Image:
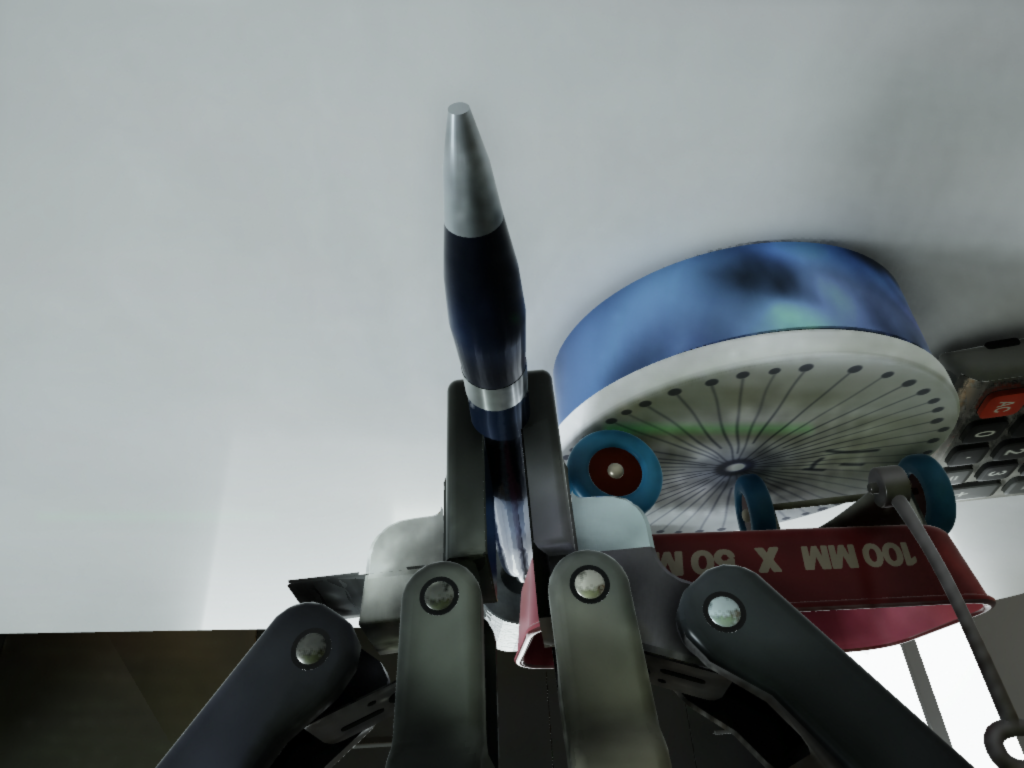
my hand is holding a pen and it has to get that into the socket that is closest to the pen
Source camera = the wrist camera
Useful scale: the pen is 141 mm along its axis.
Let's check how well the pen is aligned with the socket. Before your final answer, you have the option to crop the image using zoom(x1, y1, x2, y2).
zoom(470, 490, 610, 630)
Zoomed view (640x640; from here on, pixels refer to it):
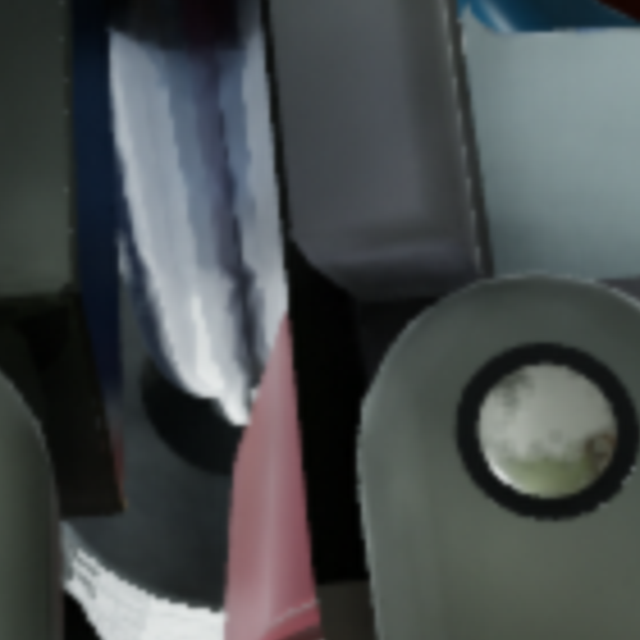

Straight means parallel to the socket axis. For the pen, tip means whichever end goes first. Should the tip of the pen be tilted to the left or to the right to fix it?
The tip should be tilted to the left.

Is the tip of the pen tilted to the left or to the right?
The tip is tilted to the right.

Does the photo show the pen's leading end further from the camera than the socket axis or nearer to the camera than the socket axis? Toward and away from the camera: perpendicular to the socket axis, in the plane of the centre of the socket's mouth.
Nearer

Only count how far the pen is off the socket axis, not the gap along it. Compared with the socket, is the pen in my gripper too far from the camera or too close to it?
It's too close to the camera.

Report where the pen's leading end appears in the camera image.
(242, 397)

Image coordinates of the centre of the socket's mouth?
(232, 378)

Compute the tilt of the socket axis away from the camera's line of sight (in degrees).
18

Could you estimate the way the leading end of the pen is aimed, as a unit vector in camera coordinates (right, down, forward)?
[0.06, 0.59, 0.80]

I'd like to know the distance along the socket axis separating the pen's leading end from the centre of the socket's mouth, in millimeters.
6.3

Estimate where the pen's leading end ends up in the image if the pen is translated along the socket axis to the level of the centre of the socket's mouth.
(233, 427)
